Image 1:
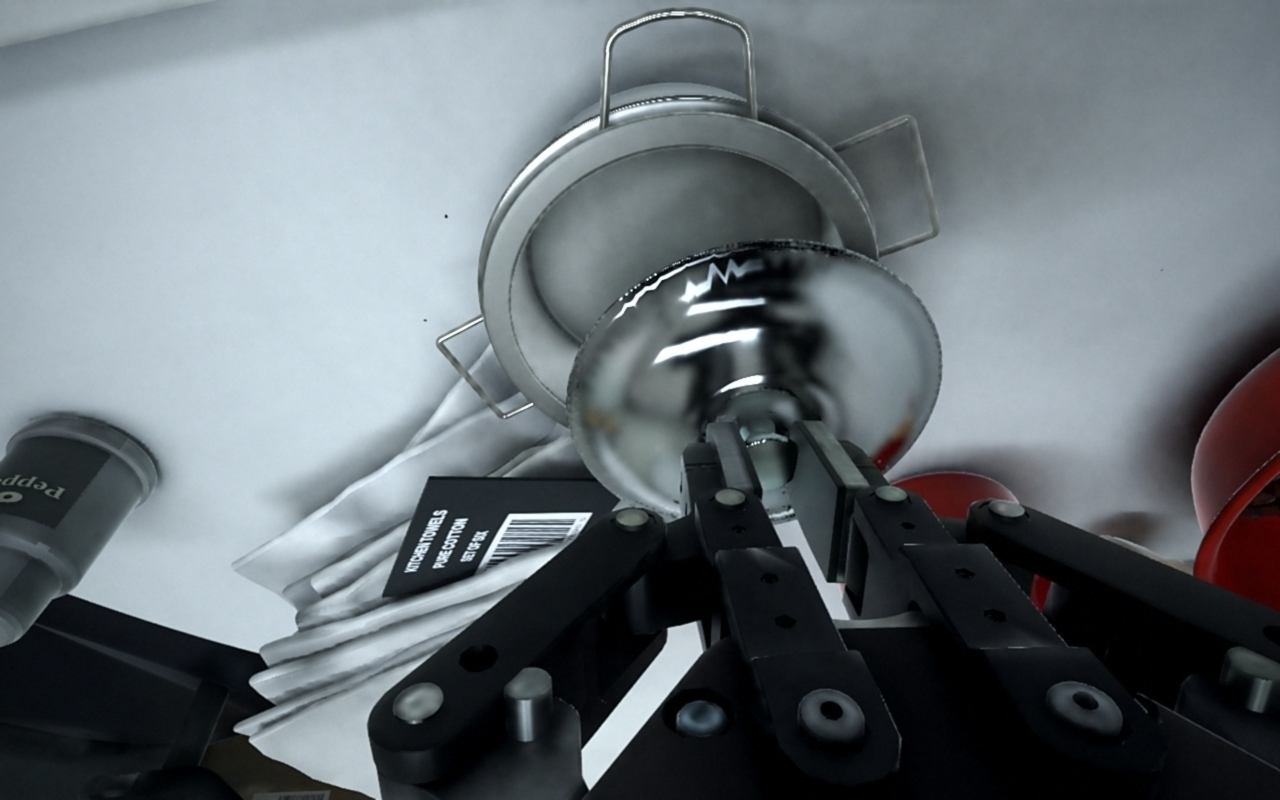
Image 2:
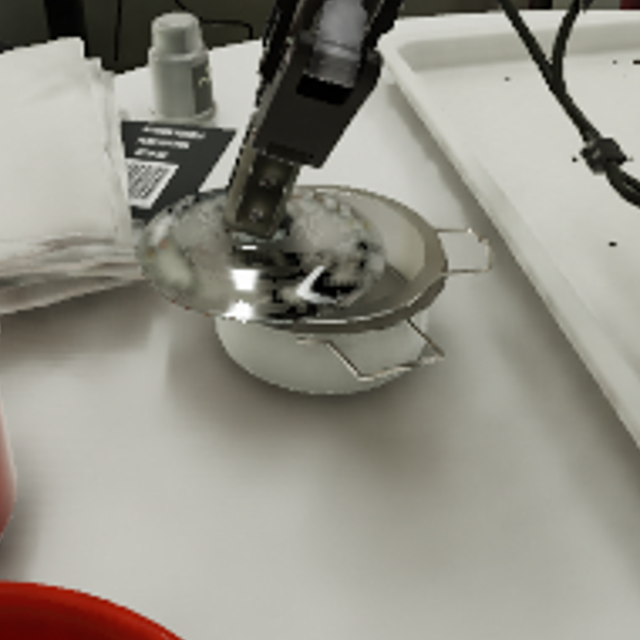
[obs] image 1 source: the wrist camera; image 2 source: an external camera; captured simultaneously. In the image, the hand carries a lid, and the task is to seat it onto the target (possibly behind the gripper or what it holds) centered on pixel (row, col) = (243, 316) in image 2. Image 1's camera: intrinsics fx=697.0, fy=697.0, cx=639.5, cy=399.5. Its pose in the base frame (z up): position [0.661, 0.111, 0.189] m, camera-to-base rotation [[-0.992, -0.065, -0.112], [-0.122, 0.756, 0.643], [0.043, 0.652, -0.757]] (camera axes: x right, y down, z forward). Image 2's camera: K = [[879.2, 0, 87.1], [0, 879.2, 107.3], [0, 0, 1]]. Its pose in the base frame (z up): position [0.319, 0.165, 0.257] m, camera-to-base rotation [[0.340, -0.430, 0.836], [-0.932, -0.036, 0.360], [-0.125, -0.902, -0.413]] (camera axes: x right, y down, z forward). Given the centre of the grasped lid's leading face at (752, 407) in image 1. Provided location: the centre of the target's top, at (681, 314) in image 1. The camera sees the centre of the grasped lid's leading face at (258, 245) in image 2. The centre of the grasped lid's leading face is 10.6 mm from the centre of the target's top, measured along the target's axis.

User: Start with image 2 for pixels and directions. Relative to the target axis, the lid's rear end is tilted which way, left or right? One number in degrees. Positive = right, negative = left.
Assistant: 1
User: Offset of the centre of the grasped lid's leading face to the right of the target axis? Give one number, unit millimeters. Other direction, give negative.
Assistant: -23.0
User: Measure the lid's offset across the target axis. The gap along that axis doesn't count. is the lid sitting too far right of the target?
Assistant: no
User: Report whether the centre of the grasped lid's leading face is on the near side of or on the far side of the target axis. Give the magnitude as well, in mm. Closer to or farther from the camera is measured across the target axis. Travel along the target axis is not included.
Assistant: 17.5 mm to the near side
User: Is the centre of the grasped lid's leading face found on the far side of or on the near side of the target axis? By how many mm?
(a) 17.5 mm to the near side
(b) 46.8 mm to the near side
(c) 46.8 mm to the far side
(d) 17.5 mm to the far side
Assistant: a
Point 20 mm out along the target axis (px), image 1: (688, 363)
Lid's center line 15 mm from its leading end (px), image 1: (761, 447)
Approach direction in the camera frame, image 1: [-0.04, -0.65, 0.76]
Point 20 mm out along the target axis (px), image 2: (315, 201)
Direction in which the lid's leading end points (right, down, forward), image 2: [0.11, 0.90, 0.41]
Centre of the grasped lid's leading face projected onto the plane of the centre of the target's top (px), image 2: (259, 267)
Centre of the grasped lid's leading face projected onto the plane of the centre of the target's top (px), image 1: (745, 381)
